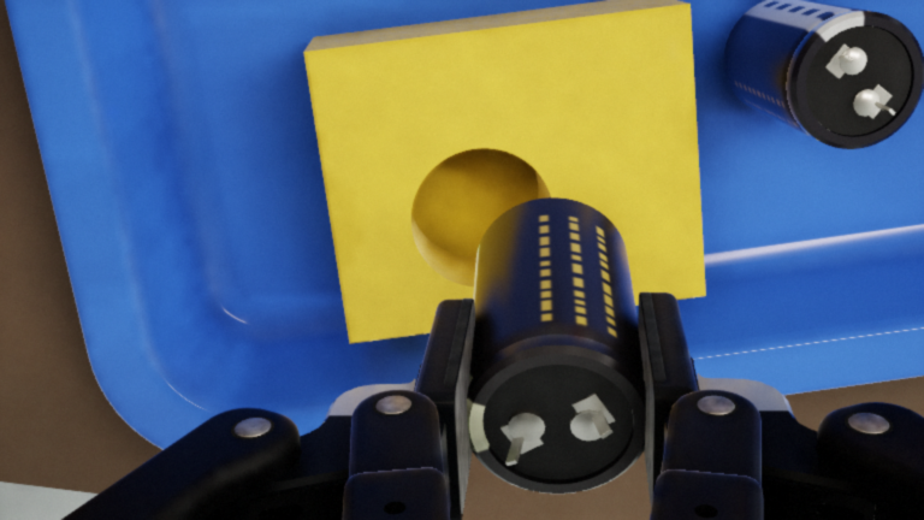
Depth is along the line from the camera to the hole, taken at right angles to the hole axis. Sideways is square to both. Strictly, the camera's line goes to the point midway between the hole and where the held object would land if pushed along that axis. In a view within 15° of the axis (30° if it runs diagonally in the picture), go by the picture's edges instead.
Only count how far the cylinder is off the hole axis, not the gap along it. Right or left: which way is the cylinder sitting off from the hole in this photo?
right
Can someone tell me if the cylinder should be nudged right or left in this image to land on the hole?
It should be nudged left.
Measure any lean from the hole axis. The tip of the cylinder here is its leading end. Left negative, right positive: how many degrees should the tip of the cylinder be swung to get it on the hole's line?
-11.7°
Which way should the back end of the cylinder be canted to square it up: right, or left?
It should be canted right.
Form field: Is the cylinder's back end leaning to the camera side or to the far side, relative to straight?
The back end leans 10.0° to the far side.
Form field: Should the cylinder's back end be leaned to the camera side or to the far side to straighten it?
The back end should be leaned 10.0° to the camera side.
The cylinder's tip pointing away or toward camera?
toward
